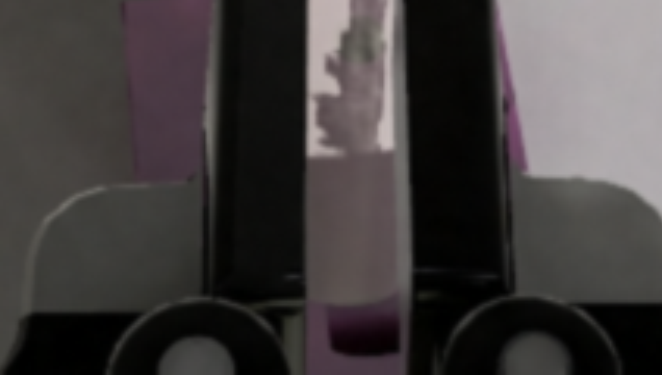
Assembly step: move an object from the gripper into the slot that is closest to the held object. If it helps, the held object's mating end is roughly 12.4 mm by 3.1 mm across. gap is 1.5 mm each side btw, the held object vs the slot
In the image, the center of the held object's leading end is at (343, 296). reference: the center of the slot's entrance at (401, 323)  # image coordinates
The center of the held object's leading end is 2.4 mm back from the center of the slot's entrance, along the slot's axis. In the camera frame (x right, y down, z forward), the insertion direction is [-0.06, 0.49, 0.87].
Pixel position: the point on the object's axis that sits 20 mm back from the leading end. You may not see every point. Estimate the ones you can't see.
(347, 198)
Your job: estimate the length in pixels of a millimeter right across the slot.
9.5
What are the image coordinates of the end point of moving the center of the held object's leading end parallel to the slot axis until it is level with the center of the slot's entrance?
(343, 303)
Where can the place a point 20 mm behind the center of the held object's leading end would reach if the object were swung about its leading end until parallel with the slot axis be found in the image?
(348, 240)
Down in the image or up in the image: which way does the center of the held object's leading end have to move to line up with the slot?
Down
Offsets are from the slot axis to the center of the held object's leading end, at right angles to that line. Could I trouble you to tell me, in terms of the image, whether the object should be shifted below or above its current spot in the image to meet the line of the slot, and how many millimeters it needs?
Below, 2.1 mm
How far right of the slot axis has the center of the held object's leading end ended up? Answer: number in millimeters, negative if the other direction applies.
-6.2
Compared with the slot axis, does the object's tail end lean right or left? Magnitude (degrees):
0.4° left
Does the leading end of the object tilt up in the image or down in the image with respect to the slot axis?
Down
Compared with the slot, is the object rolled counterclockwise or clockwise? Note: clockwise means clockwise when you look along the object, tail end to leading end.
Clockwise
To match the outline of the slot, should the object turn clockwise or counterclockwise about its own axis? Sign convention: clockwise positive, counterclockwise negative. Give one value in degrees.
-9.5
